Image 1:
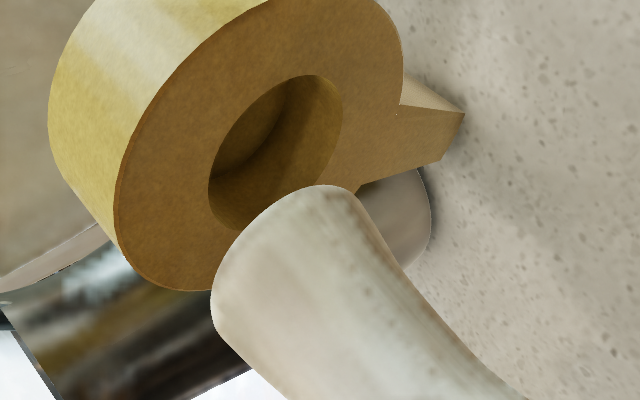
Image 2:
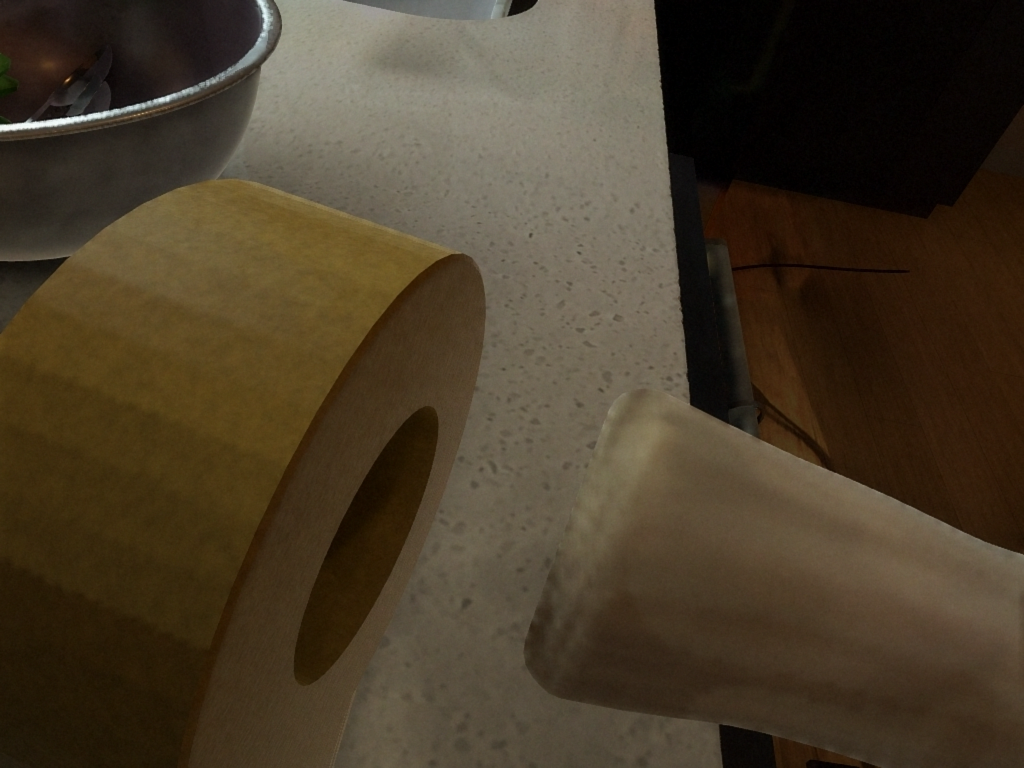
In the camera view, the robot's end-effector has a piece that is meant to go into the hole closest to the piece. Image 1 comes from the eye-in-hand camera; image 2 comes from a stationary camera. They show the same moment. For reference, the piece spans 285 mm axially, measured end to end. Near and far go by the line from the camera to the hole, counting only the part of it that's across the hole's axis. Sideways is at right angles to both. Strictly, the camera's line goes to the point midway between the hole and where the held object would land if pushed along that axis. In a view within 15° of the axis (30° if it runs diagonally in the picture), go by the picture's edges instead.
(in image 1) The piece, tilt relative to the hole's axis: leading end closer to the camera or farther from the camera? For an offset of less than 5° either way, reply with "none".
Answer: none
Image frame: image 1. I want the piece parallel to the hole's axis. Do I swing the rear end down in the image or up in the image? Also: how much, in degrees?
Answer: 0°
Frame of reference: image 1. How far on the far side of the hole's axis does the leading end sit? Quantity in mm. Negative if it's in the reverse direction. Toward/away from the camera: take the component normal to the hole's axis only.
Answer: -12
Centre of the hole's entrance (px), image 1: [278, 157]
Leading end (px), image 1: [276, 255]
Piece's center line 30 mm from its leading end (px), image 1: [361, 343]
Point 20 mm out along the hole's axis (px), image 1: [325, 200]
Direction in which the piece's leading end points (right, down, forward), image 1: [-0.64, -0.59, 0.50]
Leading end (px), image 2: [566, 520]
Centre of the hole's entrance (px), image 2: [377, 538]
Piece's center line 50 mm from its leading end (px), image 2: [926, 661]
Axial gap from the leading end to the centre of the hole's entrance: 28 mm
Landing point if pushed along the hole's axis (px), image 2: [385, 450]
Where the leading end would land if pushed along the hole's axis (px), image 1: [211, 187]
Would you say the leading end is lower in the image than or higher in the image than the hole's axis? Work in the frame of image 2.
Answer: Higher
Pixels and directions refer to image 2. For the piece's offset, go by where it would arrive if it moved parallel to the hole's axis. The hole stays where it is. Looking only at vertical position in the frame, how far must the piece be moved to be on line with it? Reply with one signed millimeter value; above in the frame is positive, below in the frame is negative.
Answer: -13 mm
